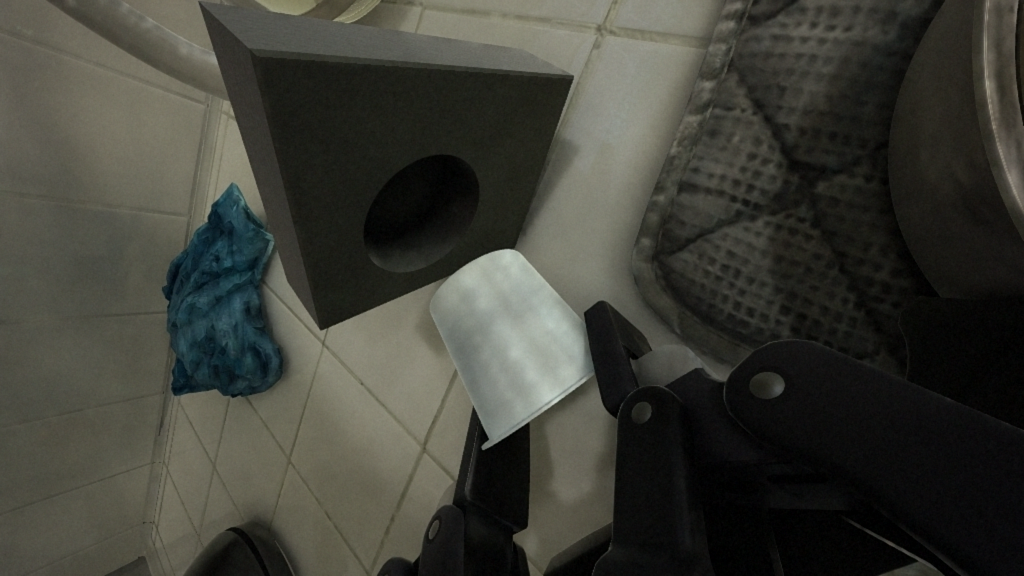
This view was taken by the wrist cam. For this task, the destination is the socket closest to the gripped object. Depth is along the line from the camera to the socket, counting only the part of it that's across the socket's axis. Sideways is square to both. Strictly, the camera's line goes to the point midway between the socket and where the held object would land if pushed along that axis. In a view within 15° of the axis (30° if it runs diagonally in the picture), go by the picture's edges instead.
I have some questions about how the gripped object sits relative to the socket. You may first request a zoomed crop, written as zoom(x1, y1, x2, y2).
zoom(310, 80, 690, 460)
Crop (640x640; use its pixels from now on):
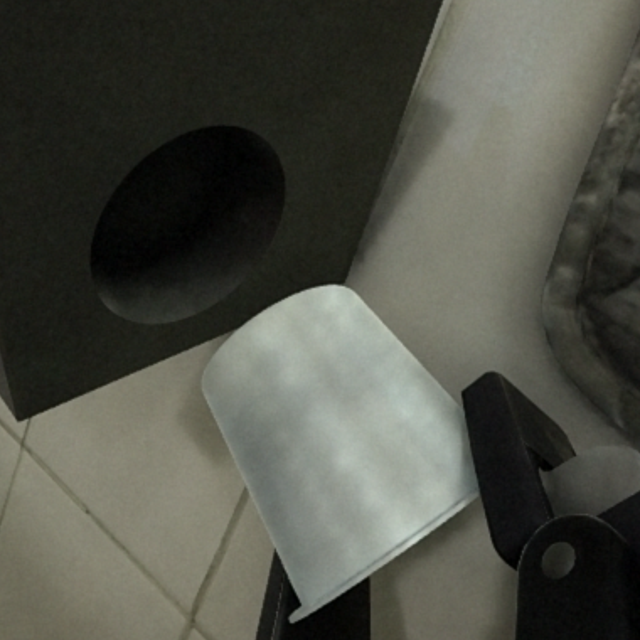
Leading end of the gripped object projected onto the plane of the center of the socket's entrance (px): (227, 291)
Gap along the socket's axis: 17 mm
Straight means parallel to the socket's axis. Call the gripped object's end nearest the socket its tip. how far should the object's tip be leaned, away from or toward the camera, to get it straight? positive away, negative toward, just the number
+4.7°
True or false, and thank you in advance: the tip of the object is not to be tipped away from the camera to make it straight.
False
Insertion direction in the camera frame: [-0.68, -0.63, 0.37]
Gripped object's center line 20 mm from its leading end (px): (333, 422)
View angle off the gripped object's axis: 68.4°
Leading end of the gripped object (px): (279, 341)
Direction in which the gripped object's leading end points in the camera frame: [-0.55, -0.78, 0.30]
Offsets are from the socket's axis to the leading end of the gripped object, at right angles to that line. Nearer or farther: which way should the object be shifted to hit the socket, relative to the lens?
Nearer
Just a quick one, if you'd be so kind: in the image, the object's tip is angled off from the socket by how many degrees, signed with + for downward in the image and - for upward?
-11.2°
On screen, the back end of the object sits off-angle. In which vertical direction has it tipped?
Down
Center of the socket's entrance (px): (199, 234)
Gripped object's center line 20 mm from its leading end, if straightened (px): (347, 408)
